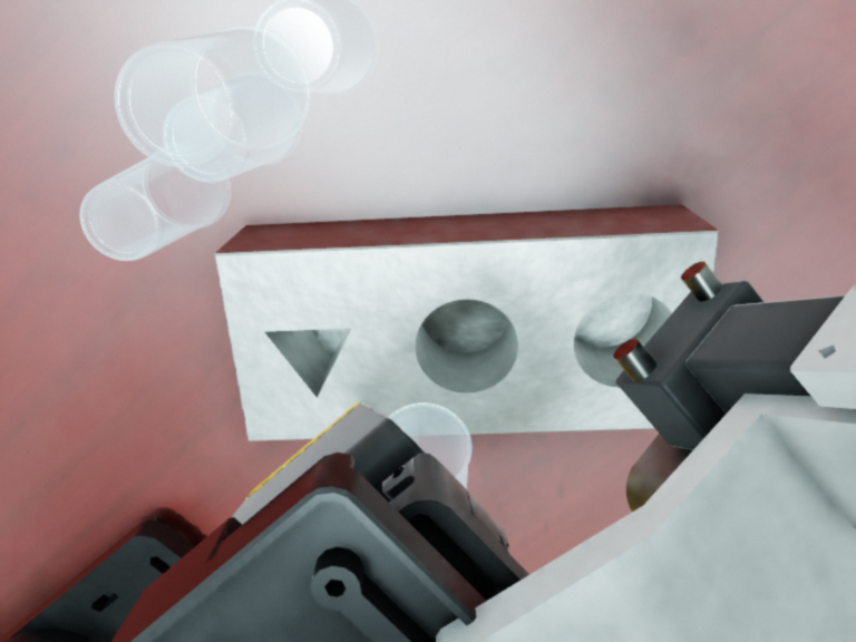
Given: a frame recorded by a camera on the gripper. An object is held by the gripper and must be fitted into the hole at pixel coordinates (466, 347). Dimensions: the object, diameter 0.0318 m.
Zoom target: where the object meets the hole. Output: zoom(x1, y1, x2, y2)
zoom(160, 230, 560, 630)
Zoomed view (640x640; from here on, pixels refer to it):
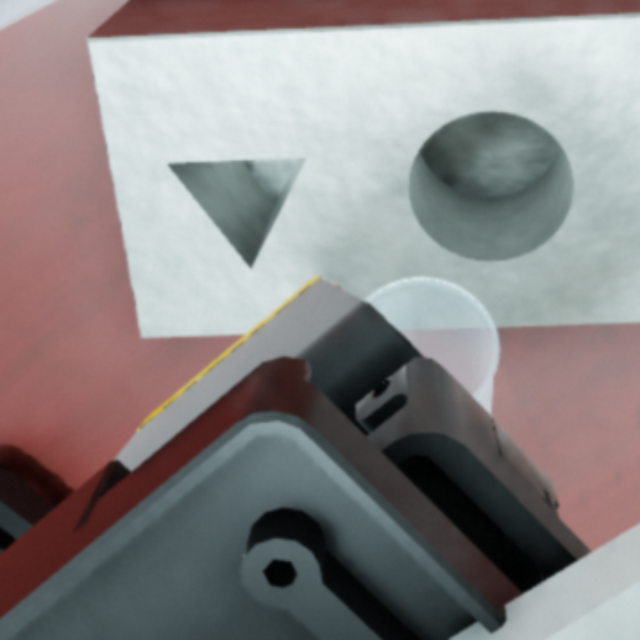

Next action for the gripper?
Tilt the object's back end 8° away from the camera, pivoting on its leading end. Move the object 14 mm right and 29 mm toward the camera. Then guide it straight in.
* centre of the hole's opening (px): (490, 188)
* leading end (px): (422, 348)
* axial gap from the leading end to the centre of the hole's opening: 16 mm
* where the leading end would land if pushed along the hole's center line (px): (424, 308)
